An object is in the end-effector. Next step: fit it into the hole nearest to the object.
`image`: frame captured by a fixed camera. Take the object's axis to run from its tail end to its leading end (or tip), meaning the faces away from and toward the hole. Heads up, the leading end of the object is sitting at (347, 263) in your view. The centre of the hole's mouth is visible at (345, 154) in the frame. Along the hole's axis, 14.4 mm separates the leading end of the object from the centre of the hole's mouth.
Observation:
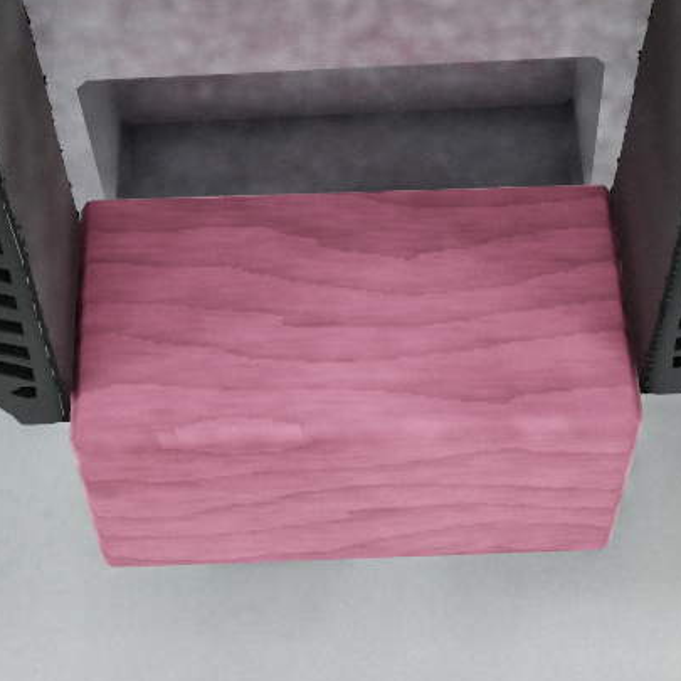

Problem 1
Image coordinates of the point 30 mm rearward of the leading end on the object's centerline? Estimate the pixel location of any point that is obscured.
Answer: (356, 472)
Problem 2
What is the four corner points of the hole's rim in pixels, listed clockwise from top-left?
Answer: (74, 81), (606, 55), (586, 218), (116, 241)
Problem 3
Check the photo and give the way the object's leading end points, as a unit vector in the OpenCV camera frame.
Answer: [-0.04, -0.83, 0.56]
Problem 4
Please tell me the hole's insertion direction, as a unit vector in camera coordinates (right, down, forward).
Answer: [-0.04, -0.83, 0.55]
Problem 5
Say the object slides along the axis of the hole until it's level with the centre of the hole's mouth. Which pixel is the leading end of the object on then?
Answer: (344, 171)
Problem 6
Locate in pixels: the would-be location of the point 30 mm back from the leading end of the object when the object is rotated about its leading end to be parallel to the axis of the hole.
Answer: (354, 473)
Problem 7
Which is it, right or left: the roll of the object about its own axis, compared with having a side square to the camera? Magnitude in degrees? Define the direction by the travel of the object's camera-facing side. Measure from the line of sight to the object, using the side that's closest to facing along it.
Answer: right, 1.2°
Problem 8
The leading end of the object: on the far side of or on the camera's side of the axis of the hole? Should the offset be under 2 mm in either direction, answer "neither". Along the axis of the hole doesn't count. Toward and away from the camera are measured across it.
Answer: far side
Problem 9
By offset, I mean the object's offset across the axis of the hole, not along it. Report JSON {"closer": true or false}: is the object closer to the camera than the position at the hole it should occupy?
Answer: {"closer": false}
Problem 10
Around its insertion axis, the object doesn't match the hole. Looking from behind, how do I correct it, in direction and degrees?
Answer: Counter-clockwise by 2.2°
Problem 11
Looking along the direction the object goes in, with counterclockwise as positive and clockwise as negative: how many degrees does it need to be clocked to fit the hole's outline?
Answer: 2.2°
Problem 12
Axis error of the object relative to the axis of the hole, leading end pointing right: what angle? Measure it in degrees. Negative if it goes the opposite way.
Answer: -0.4
